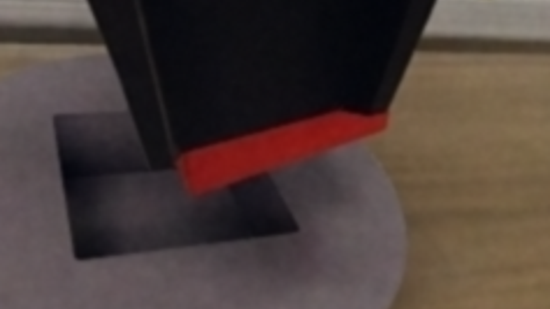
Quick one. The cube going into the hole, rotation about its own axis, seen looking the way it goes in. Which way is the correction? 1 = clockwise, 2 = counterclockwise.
1
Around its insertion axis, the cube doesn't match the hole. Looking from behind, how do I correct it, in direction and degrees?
Clockwise by 4.1°
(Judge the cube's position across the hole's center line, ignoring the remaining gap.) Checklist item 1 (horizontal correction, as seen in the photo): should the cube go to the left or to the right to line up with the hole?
Left
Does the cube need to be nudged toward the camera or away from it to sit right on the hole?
Toward it
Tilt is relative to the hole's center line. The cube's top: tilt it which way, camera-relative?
Away from the camera.
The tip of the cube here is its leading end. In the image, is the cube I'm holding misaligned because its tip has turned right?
Yes
